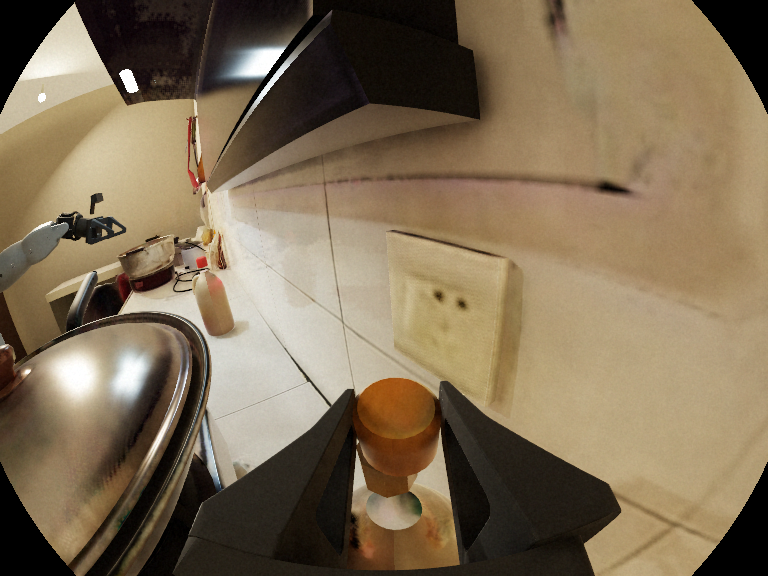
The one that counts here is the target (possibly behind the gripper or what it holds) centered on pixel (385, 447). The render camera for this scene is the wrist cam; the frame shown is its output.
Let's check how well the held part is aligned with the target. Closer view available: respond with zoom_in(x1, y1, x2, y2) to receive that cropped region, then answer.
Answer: zoom_in(320, 350, 490, 520)
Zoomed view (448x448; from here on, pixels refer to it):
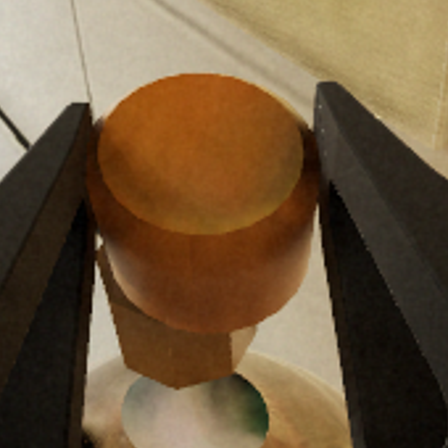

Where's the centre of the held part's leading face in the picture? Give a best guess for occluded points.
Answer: [209, 244]

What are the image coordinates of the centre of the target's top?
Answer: [173, 257]

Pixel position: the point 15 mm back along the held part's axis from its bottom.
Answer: [210, 198]

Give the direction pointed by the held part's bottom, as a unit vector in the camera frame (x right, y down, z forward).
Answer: [0.03, 0.86, 0.51]

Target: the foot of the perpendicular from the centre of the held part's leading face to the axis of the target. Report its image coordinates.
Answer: [170, 234]

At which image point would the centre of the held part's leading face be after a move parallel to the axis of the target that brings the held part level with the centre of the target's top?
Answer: [211, 267]

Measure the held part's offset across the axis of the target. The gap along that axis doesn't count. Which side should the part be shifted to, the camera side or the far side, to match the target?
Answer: The far side, 3.1 mm.

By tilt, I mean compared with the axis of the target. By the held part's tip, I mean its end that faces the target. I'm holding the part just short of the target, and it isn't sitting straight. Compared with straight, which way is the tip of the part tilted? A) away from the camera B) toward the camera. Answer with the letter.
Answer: A

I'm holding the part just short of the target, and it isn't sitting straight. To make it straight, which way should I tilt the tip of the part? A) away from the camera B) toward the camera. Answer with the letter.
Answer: B
